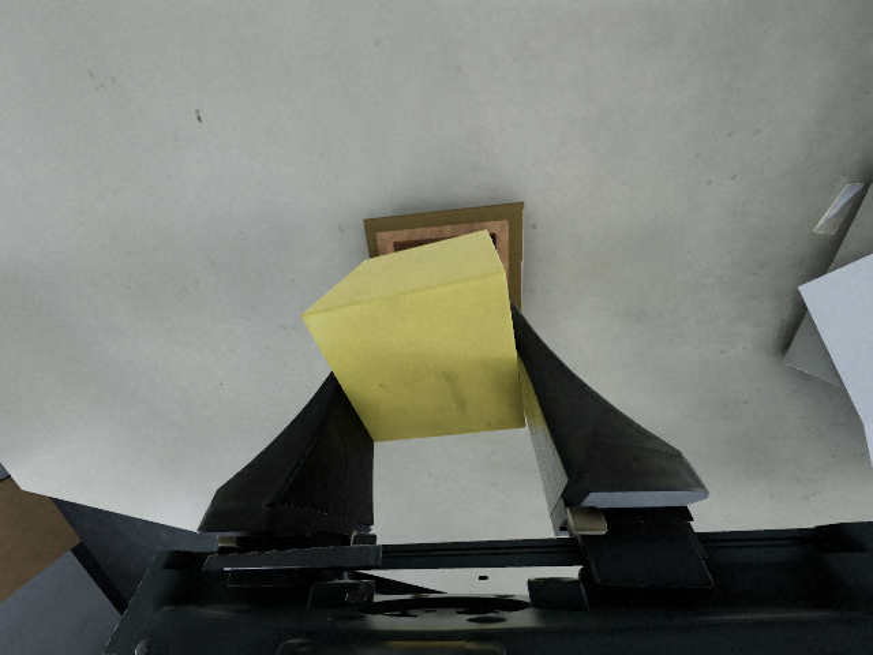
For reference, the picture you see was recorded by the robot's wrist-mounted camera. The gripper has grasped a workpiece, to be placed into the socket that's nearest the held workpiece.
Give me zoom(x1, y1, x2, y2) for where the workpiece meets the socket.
zoom(290, 200, 550, 460)
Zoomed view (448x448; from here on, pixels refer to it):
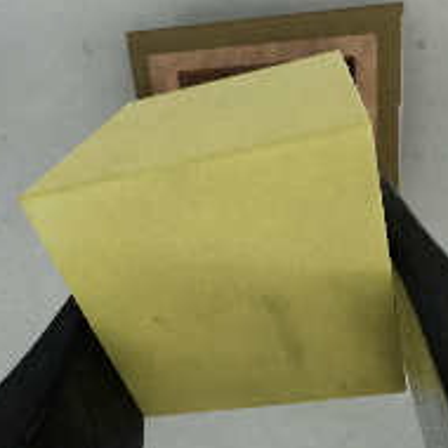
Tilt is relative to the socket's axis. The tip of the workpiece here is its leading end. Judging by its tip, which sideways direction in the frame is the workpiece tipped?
Left
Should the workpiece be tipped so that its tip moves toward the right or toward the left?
Its tip should move toward the right.
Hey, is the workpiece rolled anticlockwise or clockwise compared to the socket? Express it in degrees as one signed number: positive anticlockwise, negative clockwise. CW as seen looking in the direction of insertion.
8
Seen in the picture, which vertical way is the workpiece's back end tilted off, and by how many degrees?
Down, 10°
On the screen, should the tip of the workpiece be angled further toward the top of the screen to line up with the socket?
No
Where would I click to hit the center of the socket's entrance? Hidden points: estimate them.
[264, 158]
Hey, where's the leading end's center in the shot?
[256, 175]
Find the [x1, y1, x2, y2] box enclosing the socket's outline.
[166, 55, 358, 242]
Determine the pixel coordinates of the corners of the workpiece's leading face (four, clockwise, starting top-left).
[127, 102], [340, 48], [369, 239], [194, 268]
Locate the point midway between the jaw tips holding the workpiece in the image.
[251, 227]
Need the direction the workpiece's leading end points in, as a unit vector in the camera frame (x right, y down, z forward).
[0.09, -0.51, 0.86]
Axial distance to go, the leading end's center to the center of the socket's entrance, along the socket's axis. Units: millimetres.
Unclear at this size: probably 13 to 29 mm. A closer look would help.
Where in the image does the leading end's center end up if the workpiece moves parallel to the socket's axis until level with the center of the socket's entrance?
[264, 161]
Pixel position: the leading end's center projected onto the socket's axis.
[256, 171]
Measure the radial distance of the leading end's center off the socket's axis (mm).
1.1 mm
